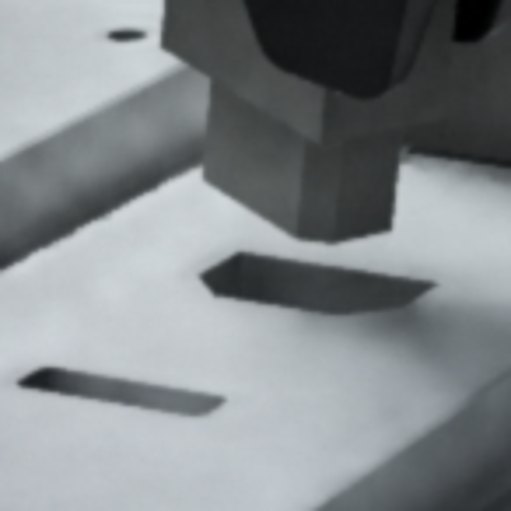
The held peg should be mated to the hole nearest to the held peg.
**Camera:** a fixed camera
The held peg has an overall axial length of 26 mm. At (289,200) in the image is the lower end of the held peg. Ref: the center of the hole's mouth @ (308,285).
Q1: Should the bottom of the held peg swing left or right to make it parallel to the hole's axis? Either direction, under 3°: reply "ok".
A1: right
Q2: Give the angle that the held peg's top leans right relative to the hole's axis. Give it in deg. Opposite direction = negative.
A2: 7.4
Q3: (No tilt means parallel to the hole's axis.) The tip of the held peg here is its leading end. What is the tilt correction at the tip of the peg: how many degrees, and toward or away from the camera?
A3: 5.6° toward the camera
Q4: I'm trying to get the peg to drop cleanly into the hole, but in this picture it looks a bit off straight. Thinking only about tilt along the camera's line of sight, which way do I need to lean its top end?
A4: Away from the camera
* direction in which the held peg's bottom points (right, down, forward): [-0.13, 0.87, 0.47]
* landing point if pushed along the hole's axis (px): (292,280)
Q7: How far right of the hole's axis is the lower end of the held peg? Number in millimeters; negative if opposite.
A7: -1.2
